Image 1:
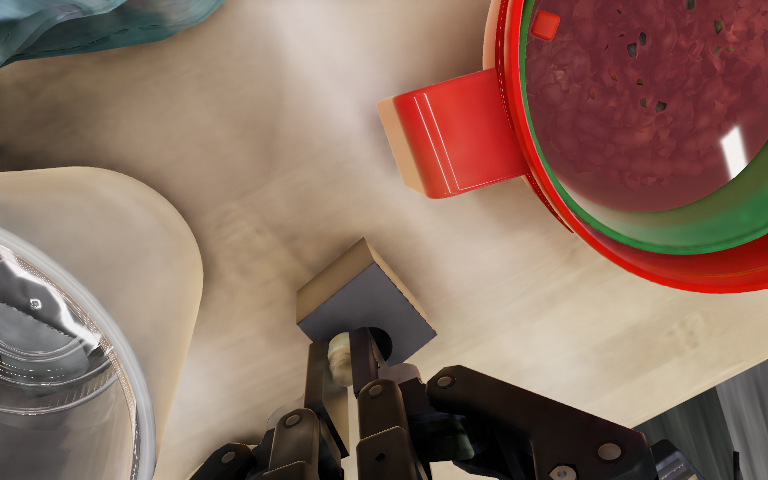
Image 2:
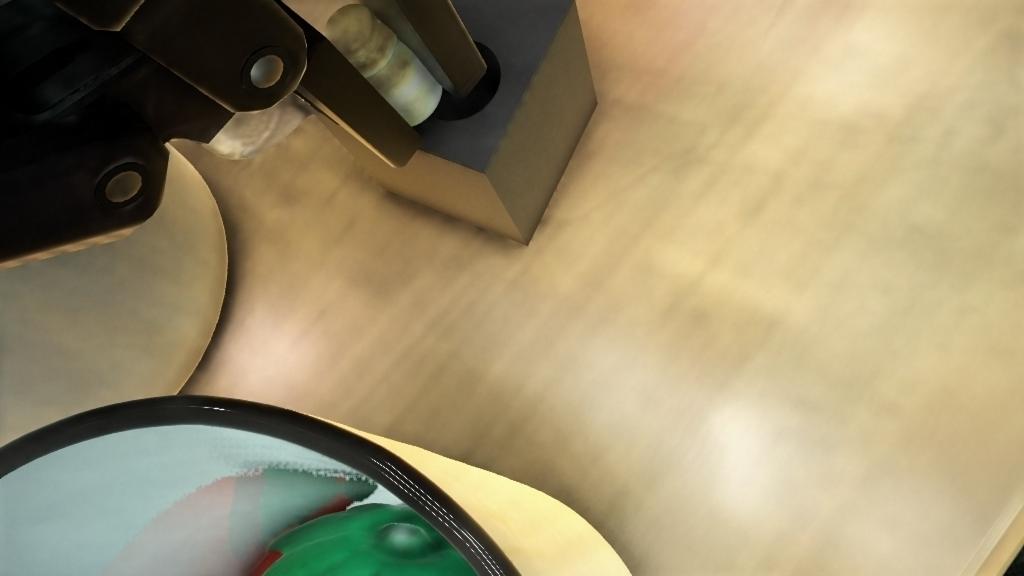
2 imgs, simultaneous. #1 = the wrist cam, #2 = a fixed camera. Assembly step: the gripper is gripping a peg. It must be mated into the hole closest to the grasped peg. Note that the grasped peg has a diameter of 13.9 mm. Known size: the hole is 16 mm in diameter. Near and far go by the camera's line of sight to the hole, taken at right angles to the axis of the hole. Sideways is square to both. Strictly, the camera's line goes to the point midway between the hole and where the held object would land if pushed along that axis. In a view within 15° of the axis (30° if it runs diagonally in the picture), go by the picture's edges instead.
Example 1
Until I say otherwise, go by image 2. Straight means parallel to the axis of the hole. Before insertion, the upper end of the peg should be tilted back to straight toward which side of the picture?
Right
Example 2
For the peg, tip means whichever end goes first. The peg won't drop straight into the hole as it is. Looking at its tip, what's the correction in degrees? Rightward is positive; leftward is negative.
-6°
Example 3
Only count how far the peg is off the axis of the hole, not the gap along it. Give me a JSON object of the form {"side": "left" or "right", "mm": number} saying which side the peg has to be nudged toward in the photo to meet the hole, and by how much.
{"side": "right", "mm": 8.4}
